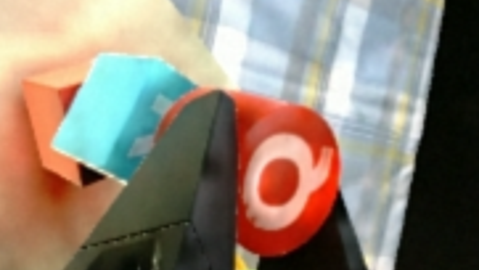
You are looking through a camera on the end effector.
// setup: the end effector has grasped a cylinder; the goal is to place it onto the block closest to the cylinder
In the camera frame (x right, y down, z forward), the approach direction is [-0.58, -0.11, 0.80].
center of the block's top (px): [174, 138]
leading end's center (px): [205, 150]
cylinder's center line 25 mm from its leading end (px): [276, 177]
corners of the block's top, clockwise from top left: [157, 55], [238, 111], [189, 214], [99, 169]
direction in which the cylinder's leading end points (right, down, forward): [-0.55, -0.16, 0.82]
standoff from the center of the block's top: 8.0 mm
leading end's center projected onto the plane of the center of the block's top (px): [186, 144]
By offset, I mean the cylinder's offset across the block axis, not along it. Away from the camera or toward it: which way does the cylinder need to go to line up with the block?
toward
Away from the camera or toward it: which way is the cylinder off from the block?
away
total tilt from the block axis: 3°
